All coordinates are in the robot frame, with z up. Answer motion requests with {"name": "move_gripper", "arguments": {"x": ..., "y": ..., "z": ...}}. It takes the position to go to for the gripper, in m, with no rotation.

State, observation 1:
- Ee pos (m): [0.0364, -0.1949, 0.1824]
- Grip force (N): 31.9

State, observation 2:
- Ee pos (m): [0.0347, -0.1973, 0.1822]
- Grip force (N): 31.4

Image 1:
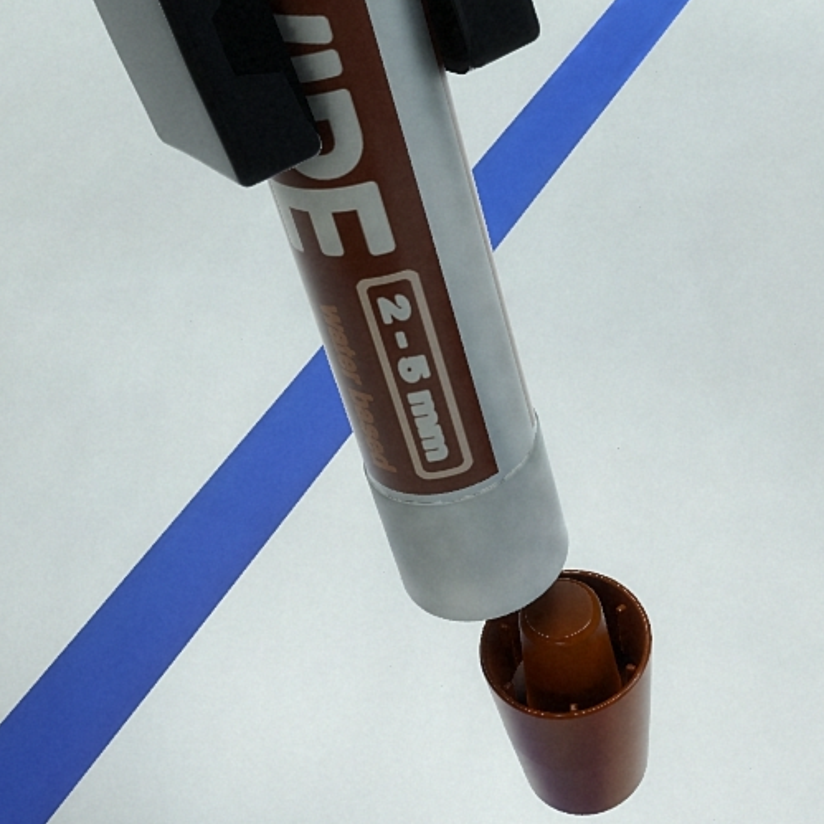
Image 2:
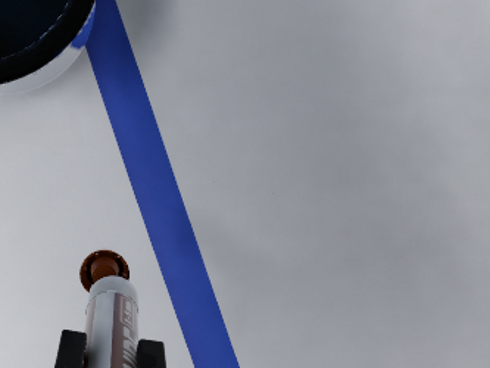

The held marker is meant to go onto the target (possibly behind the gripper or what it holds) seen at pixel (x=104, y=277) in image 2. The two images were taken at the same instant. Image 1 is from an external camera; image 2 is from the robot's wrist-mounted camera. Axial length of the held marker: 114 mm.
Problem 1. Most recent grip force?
31.4 N
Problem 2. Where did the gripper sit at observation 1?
[0.0364, -0.1949, 0.1824]
